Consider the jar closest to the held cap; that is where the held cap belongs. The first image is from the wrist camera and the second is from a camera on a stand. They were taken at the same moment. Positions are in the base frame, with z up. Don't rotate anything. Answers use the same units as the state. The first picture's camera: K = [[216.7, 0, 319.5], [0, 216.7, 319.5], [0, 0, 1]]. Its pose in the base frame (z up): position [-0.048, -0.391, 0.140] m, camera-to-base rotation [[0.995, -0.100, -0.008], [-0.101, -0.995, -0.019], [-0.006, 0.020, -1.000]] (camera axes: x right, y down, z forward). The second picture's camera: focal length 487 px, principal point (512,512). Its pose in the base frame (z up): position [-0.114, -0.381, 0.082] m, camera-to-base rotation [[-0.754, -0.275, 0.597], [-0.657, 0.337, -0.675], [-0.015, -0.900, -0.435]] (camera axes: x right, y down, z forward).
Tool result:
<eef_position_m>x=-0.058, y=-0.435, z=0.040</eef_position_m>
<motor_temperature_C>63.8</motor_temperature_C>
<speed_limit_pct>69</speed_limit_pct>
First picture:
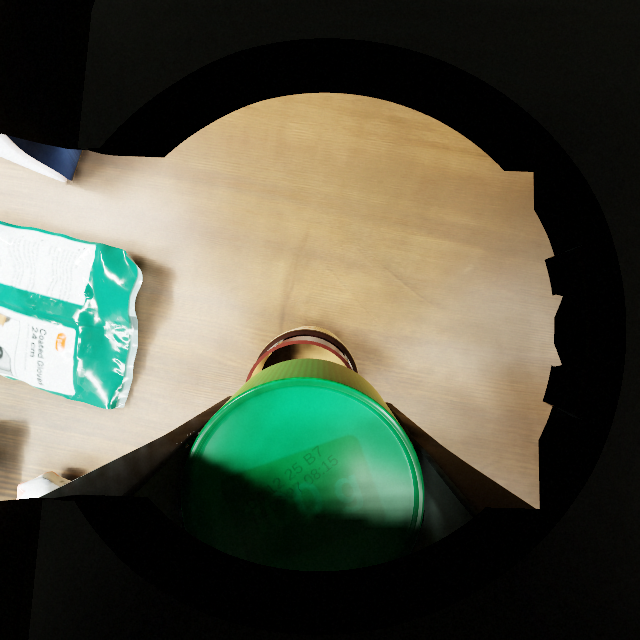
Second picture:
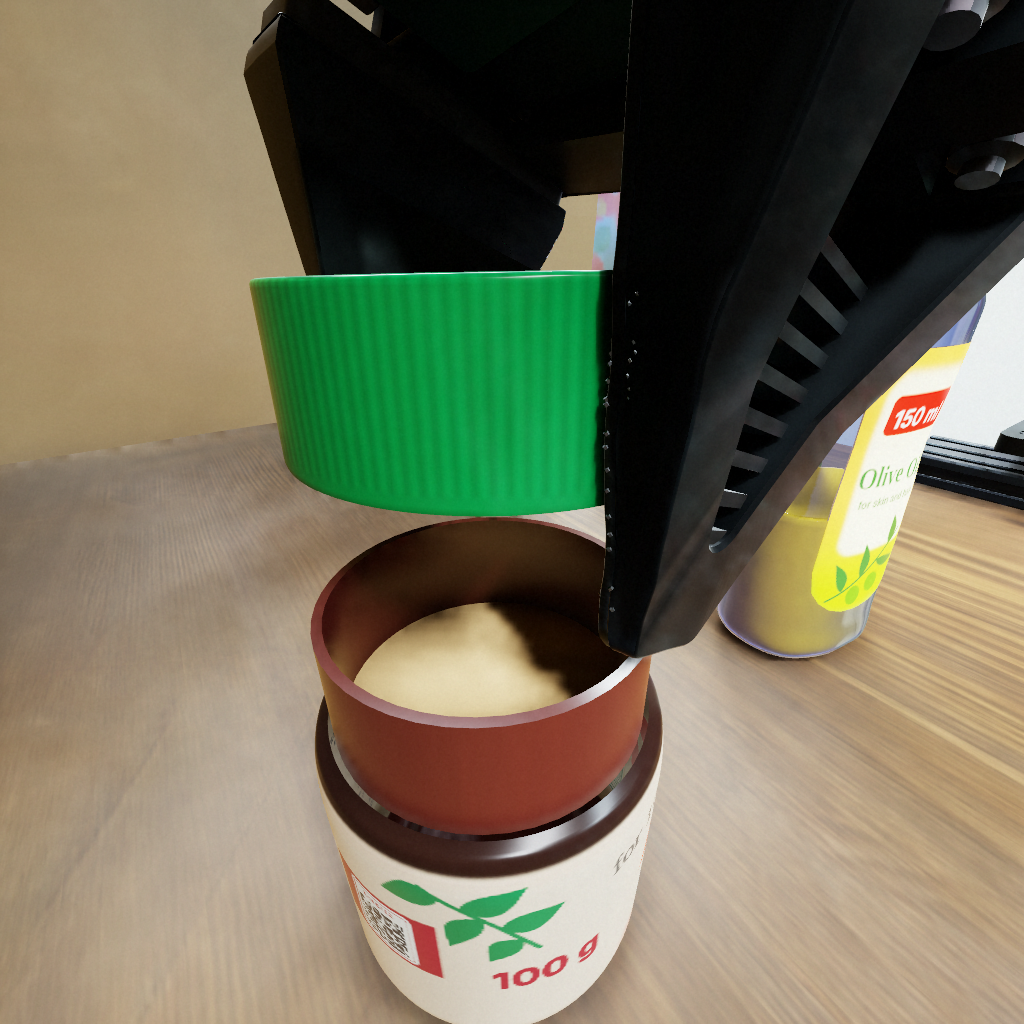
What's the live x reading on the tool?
-0.058 m
